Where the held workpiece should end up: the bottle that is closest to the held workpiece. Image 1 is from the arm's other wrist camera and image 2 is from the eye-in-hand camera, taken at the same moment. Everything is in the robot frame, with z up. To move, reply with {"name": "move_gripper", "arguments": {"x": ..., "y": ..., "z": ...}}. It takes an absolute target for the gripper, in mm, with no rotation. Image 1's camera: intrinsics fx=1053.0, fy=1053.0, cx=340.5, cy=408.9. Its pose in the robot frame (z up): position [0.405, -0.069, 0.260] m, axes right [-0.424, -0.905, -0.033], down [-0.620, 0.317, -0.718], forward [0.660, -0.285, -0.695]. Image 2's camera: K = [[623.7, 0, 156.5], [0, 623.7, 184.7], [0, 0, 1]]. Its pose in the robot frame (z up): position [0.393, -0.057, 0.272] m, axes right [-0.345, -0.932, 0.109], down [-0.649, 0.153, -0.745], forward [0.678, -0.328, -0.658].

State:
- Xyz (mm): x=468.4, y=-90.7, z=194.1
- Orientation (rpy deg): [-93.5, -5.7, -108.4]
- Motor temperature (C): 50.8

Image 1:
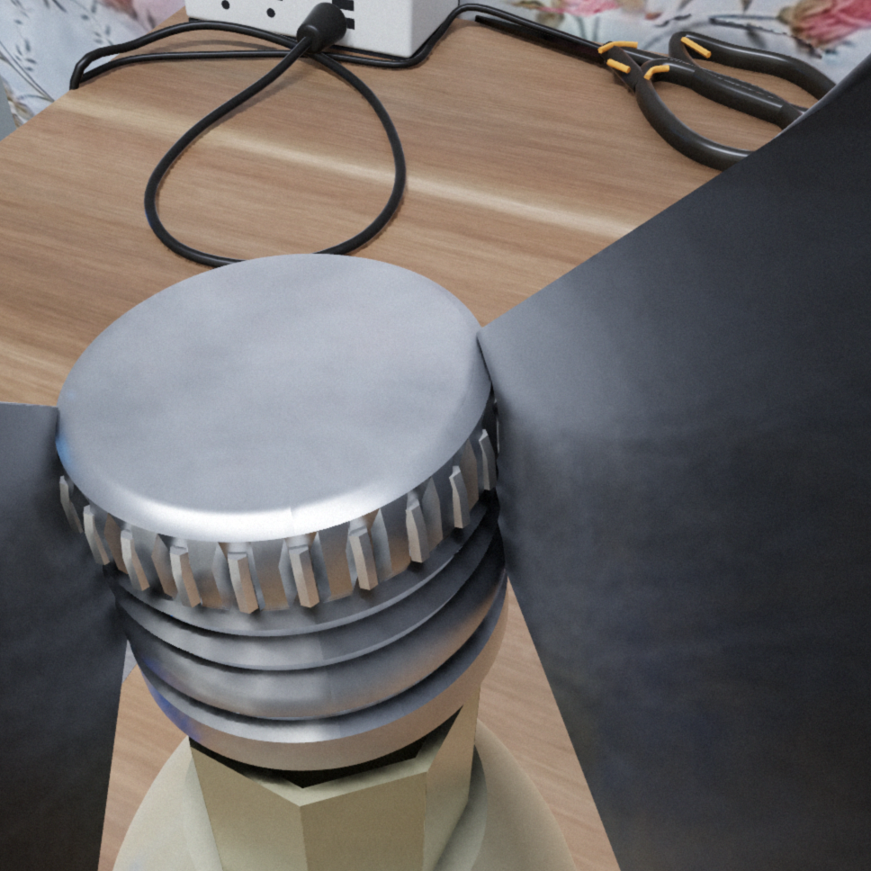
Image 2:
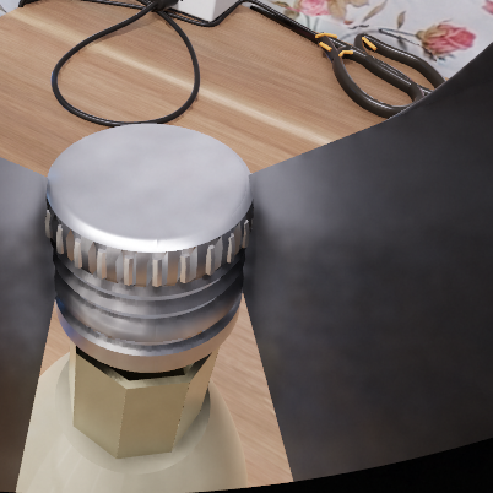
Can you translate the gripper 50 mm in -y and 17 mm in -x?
{"name": "move_gripper", "arguments": {"x": 451.4, "y": -140.7, "z": 194.1}}
